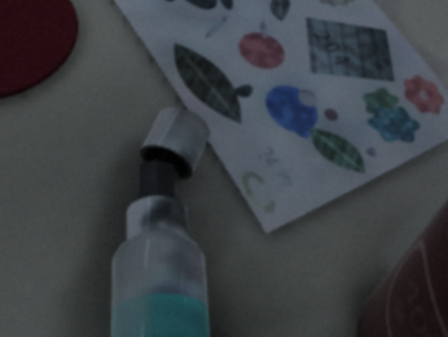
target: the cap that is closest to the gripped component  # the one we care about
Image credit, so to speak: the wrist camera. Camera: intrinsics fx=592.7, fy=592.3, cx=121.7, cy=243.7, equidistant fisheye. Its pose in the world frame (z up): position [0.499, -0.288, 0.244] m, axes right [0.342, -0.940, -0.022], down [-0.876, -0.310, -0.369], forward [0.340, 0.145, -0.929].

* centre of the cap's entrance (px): [165, 162]
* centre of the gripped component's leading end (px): [155, 174]
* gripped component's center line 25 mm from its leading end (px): [157, 223]
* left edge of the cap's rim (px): [143, 152]
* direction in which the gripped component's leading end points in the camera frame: [0.00, -0.87, 0.49]
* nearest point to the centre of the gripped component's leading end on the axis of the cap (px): [159, 175]
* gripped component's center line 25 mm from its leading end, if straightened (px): [131, 222]
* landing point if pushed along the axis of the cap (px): [161, 161]
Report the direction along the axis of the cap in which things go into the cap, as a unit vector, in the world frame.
[1.00, -0.08, 0.00]
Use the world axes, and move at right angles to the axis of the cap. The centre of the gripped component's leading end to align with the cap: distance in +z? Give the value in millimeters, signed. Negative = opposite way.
0
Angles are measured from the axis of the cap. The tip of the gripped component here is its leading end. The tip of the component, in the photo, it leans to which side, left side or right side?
left
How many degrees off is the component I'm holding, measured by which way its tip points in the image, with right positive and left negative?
-22°
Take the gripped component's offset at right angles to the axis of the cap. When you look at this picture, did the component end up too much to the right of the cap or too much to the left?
left
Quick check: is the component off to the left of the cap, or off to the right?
It's off to the left.
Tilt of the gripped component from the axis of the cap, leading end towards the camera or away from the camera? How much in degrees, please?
13° away
